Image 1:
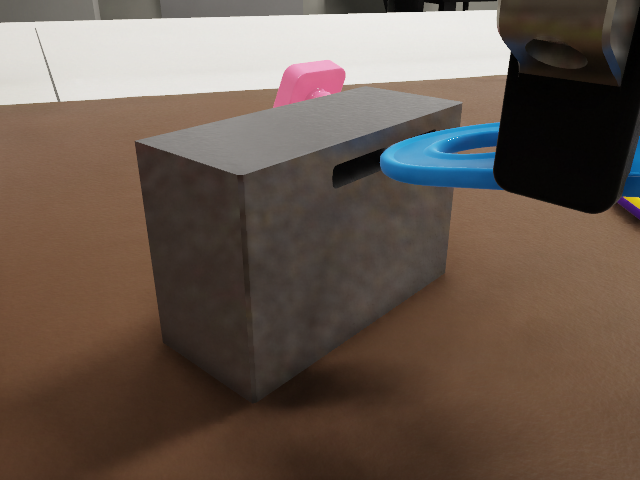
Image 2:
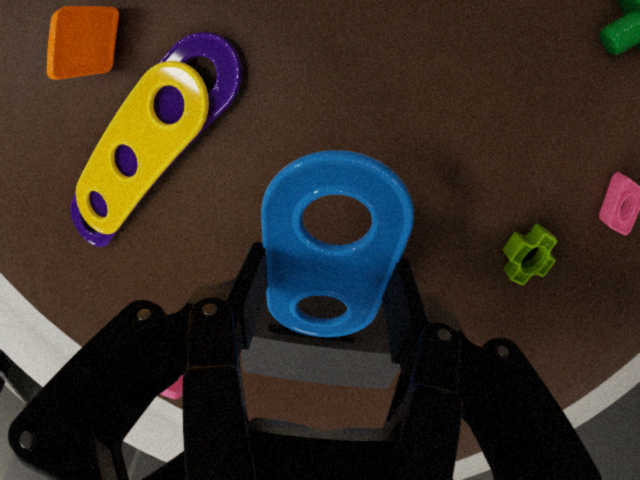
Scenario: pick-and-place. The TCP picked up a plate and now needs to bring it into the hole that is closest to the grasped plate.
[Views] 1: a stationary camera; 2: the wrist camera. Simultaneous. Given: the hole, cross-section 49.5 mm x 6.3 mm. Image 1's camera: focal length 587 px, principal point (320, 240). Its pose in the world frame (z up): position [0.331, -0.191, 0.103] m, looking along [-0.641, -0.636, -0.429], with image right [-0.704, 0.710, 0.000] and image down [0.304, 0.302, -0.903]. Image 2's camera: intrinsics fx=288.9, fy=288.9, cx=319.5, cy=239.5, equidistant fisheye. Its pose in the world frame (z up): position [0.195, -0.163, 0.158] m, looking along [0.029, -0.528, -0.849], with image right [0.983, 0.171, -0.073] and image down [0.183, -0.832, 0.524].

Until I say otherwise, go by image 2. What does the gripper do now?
Swing the plate's rear end 11° away from the camera, pivoting on its leading end. Move the plate 3.3 mm left and 3.6 mm away from the camera. Then guide it straight in.
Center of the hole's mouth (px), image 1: (389, 156)
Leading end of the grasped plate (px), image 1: (397, 149)
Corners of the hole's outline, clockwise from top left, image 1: (332, 166), (437, 128), (435, 148), (332, 190)
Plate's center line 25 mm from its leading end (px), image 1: (483, 149)
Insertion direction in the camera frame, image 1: [-0.75, -0.29, 0.60]
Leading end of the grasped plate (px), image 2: (317, 334)
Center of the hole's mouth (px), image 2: (311, 333)
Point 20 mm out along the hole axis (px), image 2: (315, 309)
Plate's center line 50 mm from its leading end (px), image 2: (327, 275)
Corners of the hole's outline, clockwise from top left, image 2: (269, 322), (355, 334), (355, 343), (266, 331)
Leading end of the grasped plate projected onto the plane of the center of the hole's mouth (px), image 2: (316, 339)
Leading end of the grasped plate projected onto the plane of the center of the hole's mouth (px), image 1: (383, 145)
